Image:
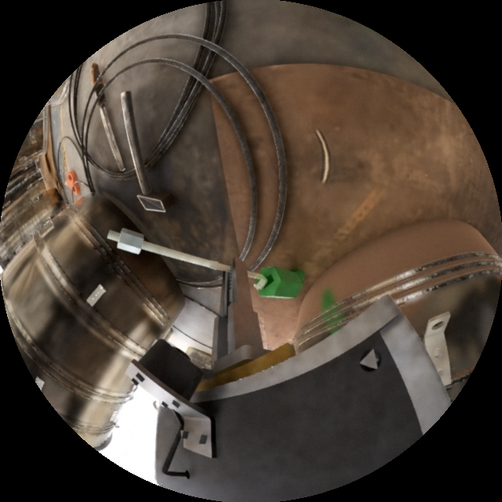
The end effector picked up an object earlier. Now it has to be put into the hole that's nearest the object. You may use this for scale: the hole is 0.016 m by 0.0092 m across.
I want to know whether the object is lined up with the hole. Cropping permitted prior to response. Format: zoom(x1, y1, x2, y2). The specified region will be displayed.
zoom(210, 230, 310, 330)
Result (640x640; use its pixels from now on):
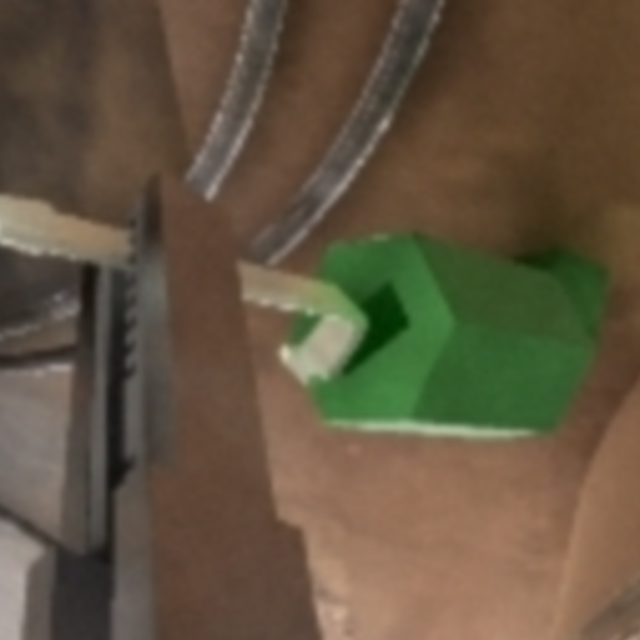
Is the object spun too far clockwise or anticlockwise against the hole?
anticlockwise
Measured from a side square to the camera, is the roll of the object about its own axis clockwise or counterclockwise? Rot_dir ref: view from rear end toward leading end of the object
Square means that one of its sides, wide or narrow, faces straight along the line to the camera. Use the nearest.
clockwise
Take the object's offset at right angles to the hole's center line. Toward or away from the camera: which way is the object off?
Away from the camera
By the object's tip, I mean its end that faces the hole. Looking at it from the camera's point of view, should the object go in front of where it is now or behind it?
front
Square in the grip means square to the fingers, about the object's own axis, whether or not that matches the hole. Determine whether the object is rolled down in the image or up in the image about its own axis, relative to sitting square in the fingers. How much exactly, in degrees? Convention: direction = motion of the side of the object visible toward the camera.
up, 16°
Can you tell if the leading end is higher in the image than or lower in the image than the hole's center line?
lower
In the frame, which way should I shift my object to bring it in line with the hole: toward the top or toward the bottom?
top
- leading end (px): (340, 338)
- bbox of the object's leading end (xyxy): [307, 294, 374, 382]
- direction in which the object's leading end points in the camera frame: [0.70, 0.26, 0.66]
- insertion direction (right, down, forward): [0.70, 0.25, 0.67]
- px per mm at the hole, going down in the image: 6.0
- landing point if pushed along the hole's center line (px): (349, 340)
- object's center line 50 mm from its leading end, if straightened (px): (97, 291)
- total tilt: 1°
